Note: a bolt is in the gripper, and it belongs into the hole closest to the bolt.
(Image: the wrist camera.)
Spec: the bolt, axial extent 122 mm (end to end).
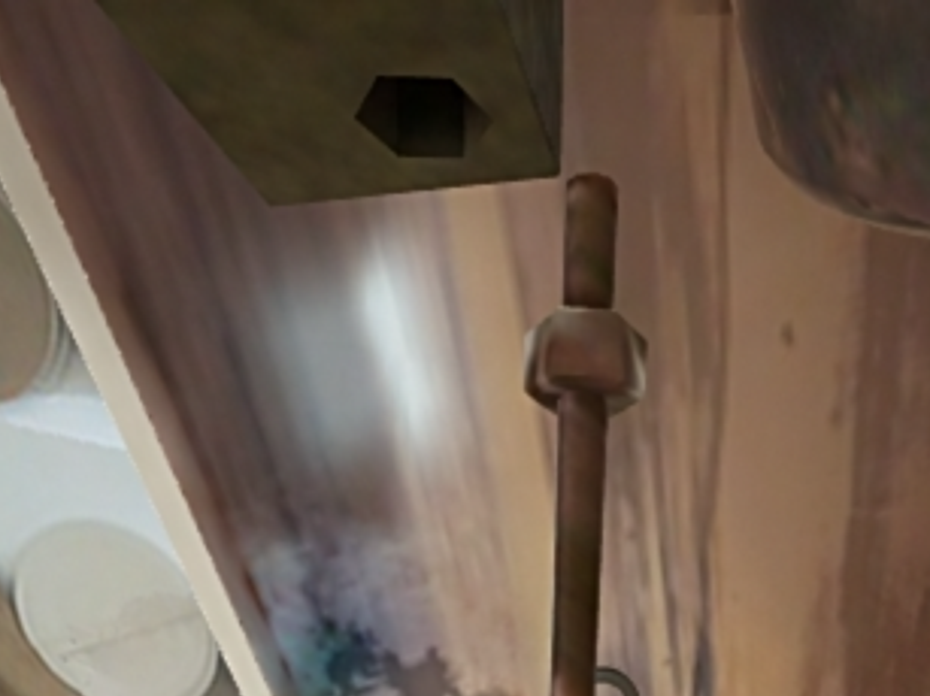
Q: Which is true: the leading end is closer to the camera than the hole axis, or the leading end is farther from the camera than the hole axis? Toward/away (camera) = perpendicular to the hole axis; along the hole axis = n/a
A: closer

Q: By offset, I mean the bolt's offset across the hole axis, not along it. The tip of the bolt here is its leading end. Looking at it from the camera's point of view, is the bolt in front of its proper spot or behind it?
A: front

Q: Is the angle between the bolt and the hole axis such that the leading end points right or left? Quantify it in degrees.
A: right, 1 degree

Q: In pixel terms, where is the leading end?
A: (591, 189)

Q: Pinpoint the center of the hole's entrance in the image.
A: (423, 119)

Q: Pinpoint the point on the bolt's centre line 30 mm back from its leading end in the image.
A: (576, 591)

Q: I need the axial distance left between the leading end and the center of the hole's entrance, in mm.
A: 4.7 mm

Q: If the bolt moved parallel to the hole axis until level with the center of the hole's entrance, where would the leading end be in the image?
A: (593, 117)

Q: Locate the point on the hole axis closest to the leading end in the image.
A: (425, 191)

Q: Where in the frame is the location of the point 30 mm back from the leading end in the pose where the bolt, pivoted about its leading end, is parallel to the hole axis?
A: (582, 592)
